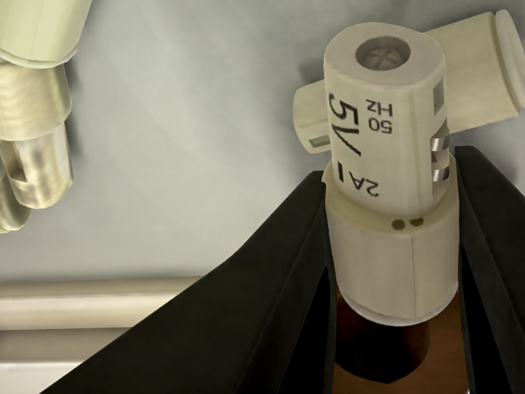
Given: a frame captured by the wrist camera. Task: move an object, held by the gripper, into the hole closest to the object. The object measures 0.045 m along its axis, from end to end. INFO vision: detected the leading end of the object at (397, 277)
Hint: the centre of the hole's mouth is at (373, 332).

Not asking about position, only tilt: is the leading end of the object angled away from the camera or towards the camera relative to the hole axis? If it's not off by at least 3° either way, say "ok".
ok
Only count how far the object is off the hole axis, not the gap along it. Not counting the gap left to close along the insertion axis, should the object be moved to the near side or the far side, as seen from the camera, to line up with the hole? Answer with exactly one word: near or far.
far
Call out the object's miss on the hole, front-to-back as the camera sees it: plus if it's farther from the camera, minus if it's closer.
-11 mm
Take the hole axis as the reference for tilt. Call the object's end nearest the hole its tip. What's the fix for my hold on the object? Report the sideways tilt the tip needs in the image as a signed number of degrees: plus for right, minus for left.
-8°
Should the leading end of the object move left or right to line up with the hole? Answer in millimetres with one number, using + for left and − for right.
3
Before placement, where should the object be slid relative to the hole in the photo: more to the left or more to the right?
It should be slid more to the left.
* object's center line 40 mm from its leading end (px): (385, 83)
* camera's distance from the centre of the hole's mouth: 16.7 cm
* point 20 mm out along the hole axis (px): (381, 273)
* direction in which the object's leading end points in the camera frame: [0.14, 0.72, 0.68]
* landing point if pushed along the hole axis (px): (380, 383)
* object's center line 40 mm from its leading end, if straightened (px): (427, 89)
